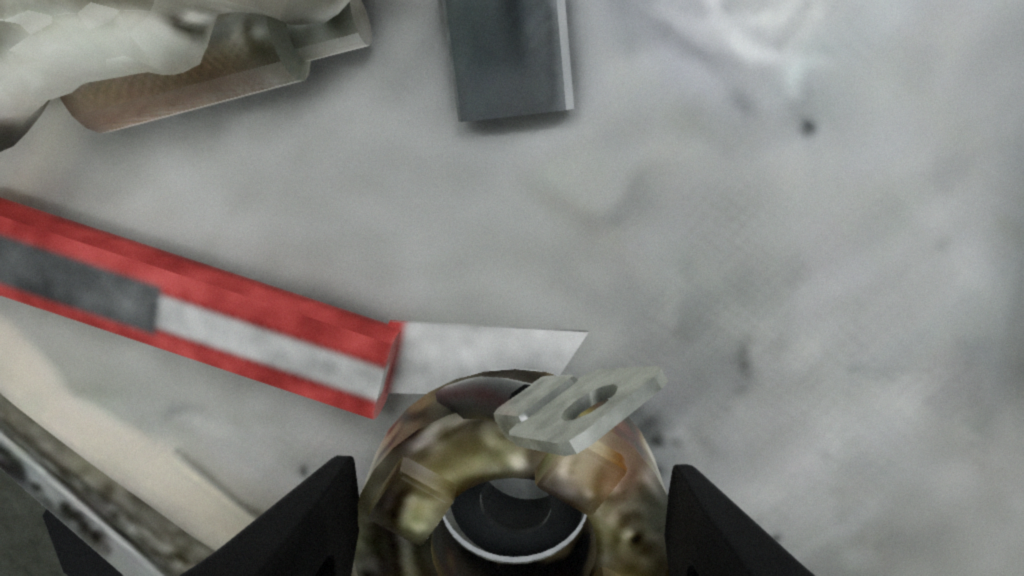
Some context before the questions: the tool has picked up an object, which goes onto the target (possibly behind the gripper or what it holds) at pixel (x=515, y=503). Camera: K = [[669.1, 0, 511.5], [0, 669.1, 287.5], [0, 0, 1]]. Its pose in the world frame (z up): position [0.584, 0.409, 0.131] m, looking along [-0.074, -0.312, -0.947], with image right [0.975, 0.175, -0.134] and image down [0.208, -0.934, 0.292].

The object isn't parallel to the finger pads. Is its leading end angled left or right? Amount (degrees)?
1° left
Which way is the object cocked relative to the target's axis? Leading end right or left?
left
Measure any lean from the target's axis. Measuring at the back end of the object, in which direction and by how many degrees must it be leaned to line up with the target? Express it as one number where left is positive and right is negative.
+7°
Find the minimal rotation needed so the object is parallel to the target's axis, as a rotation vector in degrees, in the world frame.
[0, -7, 0]
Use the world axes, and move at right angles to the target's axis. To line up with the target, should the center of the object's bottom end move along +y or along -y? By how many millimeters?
4.1 mm -y
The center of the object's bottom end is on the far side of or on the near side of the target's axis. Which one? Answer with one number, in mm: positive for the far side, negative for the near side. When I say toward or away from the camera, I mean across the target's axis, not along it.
-4.1
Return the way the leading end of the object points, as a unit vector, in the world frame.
[-0.12, -0.01, -0.99]
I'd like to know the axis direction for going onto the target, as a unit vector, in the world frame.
[0.00, 0.00, -1.00]
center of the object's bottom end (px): [514, 495]
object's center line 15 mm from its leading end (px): [513, 549]
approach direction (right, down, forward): [0.13, -0.29, 0.95]
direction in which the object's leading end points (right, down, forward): [0.01, -0.31, 0.95]
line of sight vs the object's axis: 35°
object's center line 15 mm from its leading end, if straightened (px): [502, 547]
